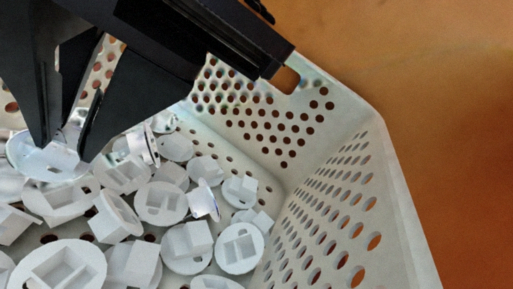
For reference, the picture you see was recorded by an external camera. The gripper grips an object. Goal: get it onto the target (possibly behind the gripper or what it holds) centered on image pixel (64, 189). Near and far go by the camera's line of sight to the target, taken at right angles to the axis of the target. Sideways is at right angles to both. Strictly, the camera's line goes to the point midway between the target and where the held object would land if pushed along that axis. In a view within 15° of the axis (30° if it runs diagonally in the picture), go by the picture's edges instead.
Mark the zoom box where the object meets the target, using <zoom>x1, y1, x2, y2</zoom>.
<zoom>0, 100, 170, 270</zoom>
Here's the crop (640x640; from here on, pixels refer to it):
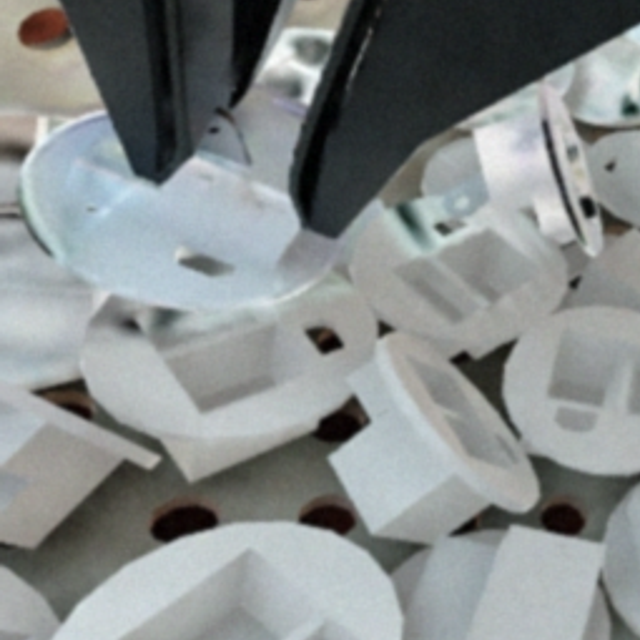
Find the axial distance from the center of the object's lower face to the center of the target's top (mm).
21.2
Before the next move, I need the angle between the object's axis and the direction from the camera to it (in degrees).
42.4
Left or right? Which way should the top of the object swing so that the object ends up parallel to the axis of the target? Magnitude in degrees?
11.7 degrees left
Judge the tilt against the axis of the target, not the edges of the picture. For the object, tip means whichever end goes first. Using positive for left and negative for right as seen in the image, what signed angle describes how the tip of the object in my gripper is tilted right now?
11.7°
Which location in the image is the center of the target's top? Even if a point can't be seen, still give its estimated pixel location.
[242, 336]
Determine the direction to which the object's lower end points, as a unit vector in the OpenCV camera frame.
[-0.65, 0.65, 0.39]
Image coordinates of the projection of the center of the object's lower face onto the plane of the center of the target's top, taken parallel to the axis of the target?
[185, 318]
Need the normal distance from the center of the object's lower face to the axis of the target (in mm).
7.3
